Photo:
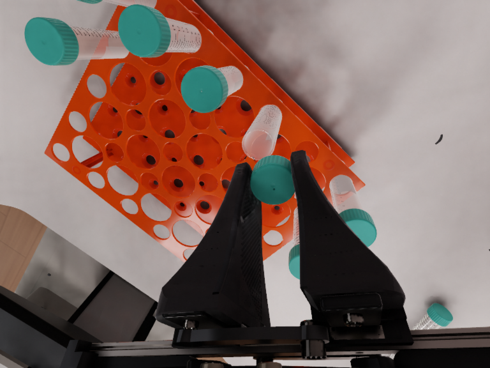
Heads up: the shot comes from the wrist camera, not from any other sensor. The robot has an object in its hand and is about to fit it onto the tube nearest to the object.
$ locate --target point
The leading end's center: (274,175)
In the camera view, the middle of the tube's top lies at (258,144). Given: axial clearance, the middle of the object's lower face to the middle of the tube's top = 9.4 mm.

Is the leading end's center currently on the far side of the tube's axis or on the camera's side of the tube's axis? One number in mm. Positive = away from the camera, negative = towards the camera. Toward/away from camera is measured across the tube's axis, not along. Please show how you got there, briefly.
Leading end at (274,175), tube at (258,144)
Gap along the axis ≈ 9.4 mm
Pushed straight on, it lands at (275,168)
Its miss has a component of 17.5 px away from the camera
Scale that way ≈ 1.86 px/mm
Offset = 17.5 / 1.86 = 9.4 mm
Answer: 9.4
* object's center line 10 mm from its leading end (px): (272,184)
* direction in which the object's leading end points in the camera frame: [0.16, -0.44, 0.88]
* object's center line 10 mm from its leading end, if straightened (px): (272,184)
